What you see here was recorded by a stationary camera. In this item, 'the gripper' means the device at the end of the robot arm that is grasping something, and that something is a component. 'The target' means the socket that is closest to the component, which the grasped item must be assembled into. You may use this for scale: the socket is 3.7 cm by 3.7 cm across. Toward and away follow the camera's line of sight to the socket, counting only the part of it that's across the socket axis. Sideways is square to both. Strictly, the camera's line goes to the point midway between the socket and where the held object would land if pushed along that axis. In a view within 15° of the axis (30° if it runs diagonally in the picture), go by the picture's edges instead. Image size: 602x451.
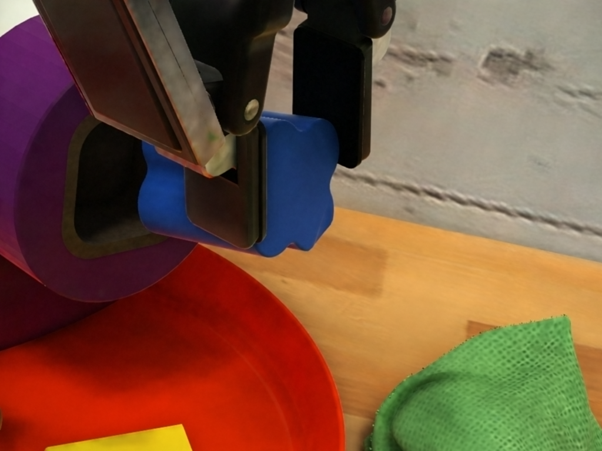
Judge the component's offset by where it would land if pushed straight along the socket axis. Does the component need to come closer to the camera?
Yes.

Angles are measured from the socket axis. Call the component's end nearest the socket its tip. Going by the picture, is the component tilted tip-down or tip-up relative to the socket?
tip-down

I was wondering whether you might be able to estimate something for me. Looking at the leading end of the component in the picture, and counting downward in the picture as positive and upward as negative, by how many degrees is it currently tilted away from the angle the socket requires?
+14°

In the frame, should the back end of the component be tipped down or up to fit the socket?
down

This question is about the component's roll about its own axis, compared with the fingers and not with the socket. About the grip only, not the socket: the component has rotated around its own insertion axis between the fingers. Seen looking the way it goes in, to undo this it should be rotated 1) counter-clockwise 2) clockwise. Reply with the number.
1

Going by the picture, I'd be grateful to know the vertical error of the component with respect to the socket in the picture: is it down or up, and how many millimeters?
Up, 9 mm

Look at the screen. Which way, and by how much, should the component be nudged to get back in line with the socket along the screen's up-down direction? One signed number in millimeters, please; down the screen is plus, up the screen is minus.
+9 mm

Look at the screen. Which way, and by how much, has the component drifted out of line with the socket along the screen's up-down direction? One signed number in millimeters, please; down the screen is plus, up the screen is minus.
-9 mm

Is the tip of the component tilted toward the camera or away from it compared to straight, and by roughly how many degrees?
Toward the camera, 3°

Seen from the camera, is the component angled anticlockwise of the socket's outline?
No
